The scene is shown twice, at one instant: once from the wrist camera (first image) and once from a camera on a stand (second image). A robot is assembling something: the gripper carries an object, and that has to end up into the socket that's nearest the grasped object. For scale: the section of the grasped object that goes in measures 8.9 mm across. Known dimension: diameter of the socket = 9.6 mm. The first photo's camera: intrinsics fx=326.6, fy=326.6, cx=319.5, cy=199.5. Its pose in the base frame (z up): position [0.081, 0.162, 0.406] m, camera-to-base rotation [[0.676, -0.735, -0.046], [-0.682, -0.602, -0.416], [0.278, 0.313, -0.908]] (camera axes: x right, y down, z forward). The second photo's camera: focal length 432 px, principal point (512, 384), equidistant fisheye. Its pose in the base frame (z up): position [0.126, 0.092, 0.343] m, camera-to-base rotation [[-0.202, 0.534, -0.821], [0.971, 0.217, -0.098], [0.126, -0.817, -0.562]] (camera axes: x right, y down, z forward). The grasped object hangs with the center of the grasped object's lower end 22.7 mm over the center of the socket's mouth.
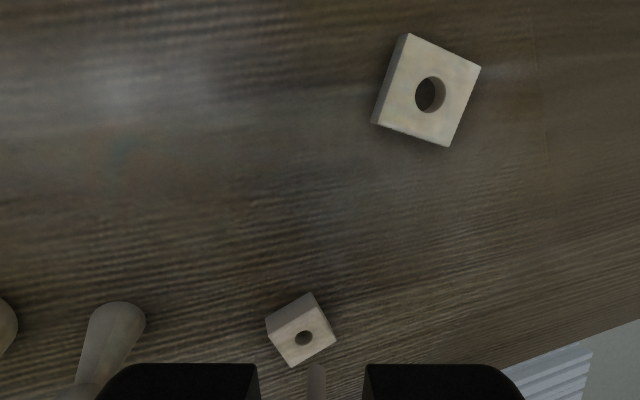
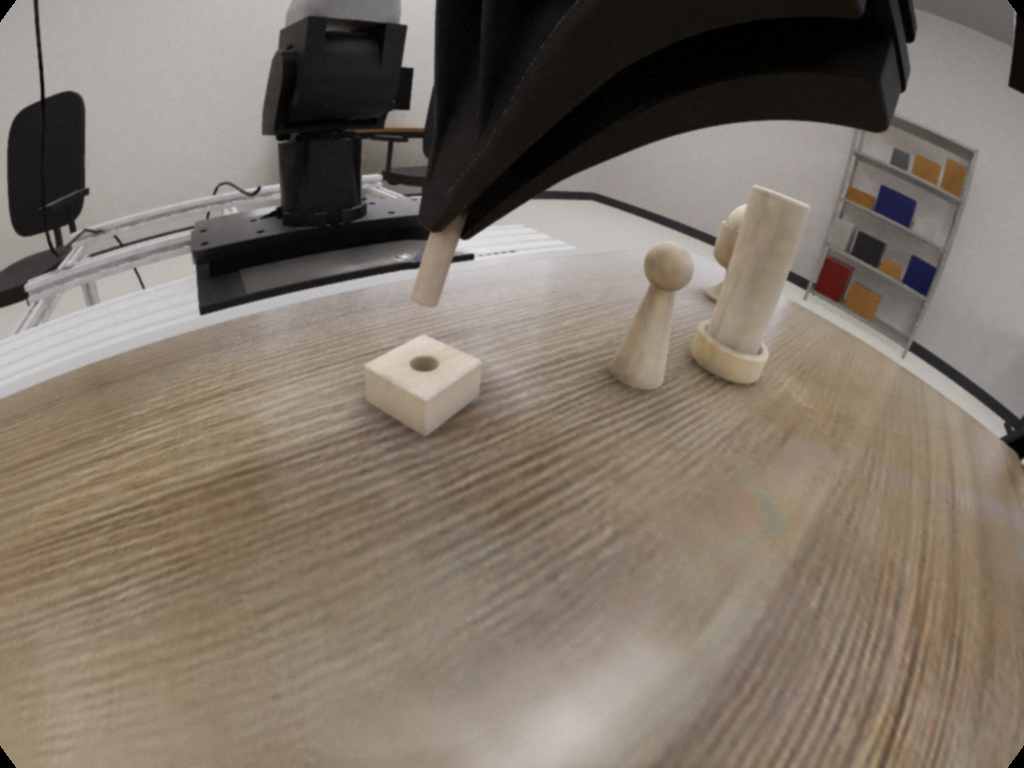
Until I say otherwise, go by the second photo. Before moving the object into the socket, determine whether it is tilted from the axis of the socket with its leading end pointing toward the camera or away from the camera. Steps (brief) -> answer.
If it were straight, the object would be seen about 66° from end-on
It's seen about 73° from end-on
Its tail end leans 73 - 66 = 7° away from the camera, so its leading end points toward the camera
Final answer: Toward
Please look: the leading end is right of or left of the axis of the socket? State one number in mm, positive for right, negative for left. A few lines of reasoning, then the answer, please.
Leading end at (423, 301), socket at (424, 362)
Gap along the axis ≈ 22.7 mm
Pushed straight in, it lands at (422, 363)
Its miss has a component of 2.0 px left
Scale that way ≈ 2.95 px/mm
Offset = 2.0 / 2.95 = 0.7 mm
Final answer: -0.7
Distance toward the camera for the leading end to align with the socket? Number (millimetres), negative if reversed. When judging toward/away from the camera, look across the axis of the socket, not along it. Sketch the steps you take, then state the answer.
The second photo: leading end at (423, 301), socket at (424, 362)
The first photo: leading end at (316, 370), socket at (303, 338)
Let g be the gap along the axis, d the offset away from the second photo's camera, and s the offset to the right in the second photo
s ≈ -0.7 mm
In the second photo it looks 18.8 mm out along the axis: 0.84 g + 0.54 d = 18.8
In the first photo it looks 0.9 mm across the axis (right is positive): -0.61 d - 0.79 s = 0.9
Solving: g = 22.7 mm, d = -0.6 mm
Final answer: -0.6
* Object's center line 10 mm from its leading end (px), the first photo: (316, 388)
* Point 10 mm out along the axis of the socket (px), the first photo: (308, 351)
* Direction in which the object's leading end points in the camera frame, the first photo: [0.01, -0.33, 0.94]
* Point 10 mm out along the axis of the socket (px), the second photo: (424, 336)
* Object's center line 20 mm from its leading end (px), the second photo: (443, 241)
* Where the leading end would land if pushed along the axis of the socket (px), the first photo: (305, 337)
